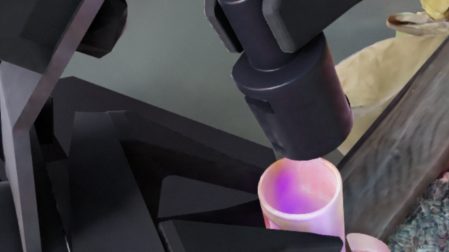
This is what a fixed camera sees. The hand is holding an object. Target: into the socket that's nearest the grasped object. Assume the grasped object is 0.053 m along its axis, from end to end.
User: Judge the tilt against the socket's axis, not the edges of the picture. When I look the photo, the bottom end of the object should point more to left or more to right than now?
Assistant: left

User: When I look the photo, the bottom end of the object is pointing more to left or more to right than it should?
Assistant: right

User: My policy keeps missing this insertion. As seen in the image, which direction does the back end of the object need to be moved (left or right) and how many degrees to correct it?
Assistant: Right, 14.0 degrees

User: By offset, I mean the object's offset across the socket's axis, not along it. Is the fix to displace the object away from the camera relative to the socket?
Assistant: Yes

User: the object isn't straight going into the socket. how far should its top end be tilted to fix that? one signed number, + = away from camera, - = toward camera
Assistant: +3.5°

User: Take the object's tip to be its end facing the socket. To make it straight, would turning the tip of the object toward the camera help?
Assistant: Yes

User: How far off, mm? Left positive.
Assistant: -6.4 mm

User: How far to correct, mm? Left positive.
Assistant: 6.4 mm

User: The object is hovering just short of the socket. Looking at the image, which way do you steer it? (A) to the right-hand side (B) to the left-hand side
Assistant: B
